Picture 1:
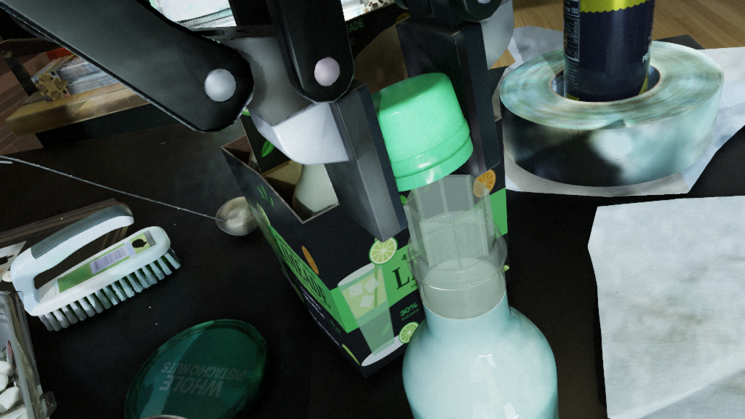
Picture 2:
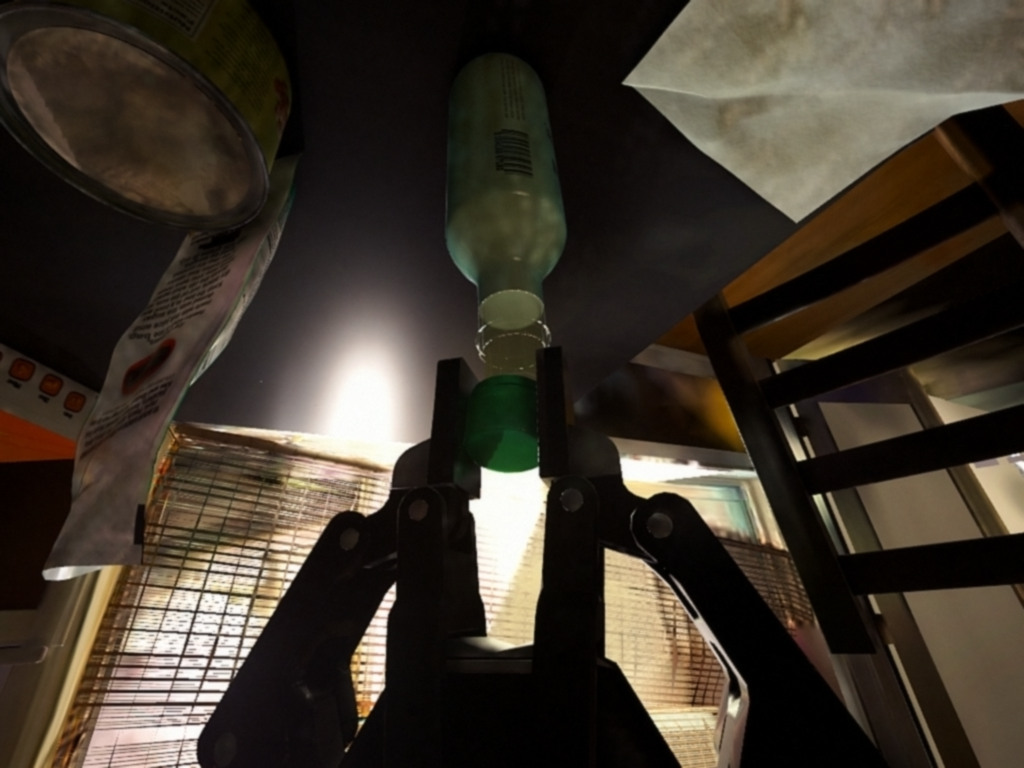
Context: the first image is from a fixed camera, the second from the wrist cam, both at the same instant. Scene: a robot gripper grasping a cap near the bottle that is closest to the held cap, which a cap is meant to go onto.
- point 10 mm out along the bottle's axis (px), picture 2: (518,414)
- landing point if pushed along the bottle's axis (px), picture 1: (428,190)
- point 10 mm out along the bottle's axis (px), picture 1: (439,162)

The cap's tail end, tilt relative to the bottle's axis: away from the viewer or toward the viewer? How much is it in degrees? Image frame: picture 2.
toward, 13 degrees

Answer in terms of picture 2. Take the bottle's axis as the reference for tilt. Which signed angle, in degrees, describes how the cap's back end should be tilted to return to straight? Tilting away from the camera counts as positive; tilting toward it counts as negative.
+13°
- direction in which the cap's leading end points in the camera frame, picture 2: [0.05, -0.75, 0.65]
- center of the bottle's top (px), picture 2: (516,386)

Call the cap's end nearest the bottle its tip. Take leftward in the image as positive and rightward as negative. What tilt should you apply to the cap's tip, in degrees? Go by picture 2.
6°

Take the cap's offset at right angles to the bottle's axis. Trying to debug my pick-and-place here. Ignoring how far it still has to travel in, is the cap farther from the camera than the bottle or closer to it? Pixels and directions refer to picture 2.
Closer

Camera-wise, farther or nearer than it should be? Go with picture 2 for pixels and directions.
Nearer

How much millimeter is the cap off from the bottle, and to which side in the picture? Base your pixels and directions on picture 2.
2.2 mm to the left

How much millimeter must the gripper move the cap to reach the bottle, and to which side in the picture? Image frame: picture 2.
2.2 mm to the right
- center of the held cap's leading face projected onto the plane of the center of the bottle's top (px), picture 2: (509,379)
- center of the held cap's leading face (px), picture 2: (510,401)
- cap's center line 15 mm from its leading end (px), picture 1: (400,108)
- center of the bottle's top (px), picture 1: (445,197)
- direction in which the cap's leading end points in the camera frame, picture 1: [0.39, 0.83, 0.39]
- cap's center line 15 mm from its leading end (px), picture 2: (507,442)
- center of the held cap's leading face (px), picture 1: (423,165)
